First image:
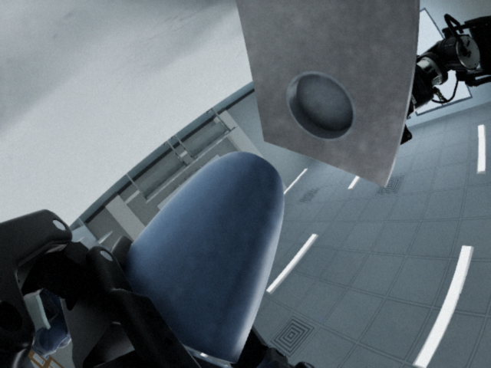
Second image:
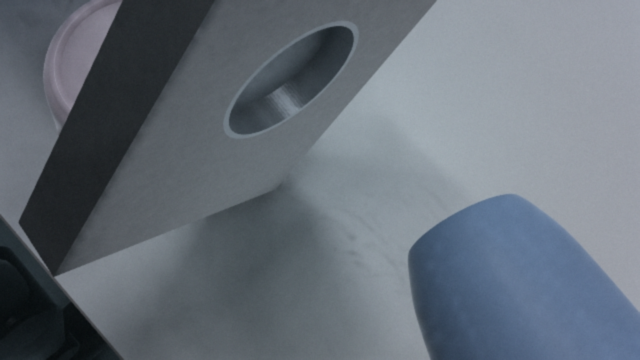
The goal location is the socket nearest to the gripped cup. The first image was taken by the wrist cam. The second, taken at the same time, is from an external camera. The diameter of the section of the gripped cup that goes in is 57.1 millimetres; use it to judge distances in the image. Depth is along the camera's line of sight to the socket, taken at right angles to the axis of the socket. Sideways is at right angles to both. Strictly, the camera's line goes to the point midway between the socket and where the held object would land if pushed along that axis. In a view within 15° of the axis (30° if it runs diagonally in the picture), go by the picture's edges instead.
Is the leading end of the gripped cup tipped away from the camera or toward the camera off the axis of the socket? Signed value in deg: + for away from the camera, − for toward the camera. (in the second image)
15
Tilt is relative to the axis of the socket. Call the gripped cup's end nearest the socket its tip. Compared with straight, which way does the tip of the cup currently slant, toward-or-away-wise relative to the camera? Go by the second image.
Away from the camera
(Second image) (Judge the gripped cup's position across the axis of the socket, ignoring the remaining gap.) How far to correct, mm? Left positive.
15.0 mm
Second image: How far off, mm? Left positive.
-15.0 mm
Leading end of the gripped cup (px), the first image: [250, 177]
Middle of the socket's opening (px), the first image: [319, 108]
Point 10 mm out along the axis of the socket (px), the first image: [313, 113]
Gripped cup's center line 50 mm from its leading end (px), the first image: [217, 237]
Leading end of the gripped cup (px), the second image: [464, 228]
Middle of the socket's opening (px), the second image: [292, 83]
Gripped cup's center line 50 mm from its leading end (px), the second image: [537, 355]
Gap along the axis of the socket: 86.4 mm
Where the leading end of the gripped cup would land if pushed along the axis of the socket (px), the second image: [321, 58]
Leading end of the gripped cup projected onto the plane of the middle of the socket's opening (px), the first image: [311, 118]
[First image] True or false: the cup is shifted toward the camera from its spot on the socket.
False
